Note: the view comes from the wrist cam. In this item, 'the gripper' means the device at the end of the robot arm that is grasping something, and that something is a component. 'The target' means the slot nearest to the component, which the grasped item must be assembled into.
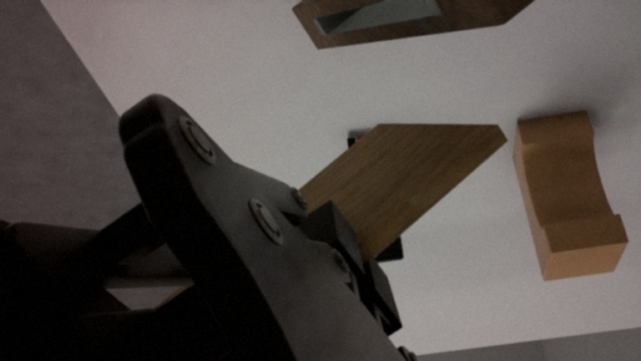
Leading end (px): (434, 130)
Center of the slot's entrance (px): (366, 17)
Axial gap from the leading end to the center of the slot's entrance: 2.5 mm
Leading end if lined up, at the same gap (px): (357, 23)
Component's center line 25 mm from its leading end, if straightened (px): (346, 201)
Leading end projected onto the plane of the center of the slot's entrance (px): (442, 123)
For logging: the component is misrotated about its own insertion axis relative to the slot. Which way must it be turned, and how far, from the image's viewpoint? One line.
clockwise 2.6 degrees
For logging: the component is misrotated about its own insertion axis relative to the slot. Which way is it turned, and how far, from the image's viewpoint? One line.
counterclockwise 2.6 degrees
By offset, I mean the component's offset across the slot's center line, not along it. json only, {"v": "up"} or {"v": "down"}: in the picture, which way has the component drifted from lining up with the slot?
{"v": "down"}
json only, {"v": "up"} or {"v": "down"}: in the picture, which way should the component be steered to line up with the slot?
{"v": "up"}
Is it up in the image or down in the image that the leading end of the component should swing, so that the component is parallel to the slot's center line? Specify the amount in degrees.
Down, 1.1 degrees
